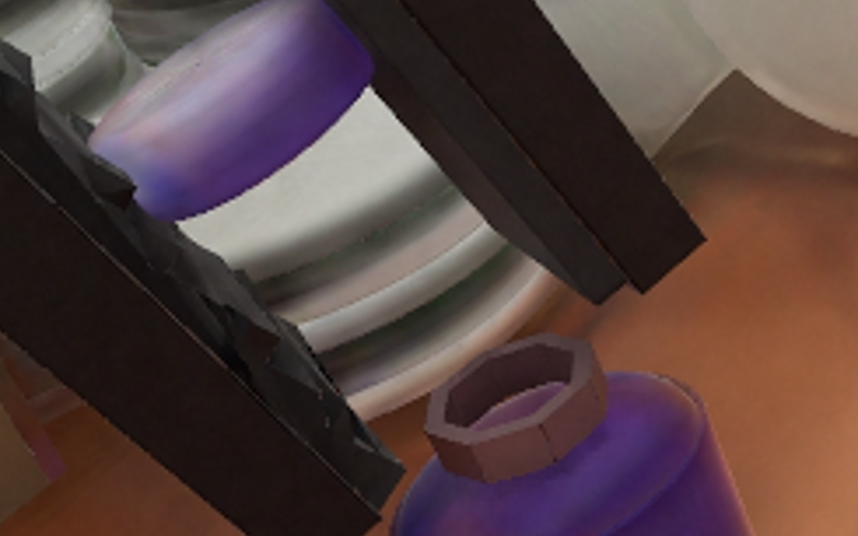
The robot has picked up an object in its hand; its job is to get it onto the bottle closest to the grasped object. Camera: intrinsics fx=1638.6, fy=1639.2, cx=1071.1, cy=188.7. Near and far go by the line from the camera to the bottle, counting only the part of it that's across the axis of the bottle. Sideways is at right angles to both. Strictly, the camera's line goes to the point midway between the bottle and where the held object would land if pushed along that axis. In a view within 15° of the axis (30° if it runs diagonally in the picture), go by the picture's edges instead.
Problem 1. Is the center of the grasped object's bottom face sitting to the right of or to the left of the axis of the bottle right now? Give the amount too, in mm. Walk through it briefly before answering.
Lower end at (270, 141), bottle at (509, 385)
Gap along the axis ≈ 23.8 mm
Pushed straight on, it lands at (409, 404)
Its miss has a component of 98.4 px left
Scale that way ≈ 13.93 px/mm
Offset = 98.4 / 13.93 = 7.1 mm
Answer: Left, 7.1 mm
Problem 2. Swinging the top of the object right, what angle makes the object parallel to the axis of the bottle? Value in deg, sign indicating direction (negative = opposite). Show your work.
Lower end at (270, 141)
10 mm back along its center line: (167, 30)
If it were straight, that would be at (203, 14)
The difference has a component of 40.4 px left
At about 16.4 px/mm, that's 40.4 / 16.4 = 2.5 mm
Its top leans asin(2.5 / 10) = 14° that way, so its lower end points right
Answer: 14
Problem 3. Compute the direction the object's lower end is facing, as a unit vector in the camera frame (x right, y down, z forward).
[0.43, 0.73, 0.53]
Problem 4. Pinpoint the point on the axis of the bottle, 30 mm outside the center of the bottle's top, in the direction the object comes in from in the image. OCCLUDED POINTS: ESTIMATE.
(343, 40)
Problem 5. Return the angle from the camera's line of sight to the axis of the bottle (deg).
60 degrees
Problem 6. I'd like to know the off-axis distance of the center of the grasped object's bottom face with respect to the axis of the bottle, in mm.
8.2 mm
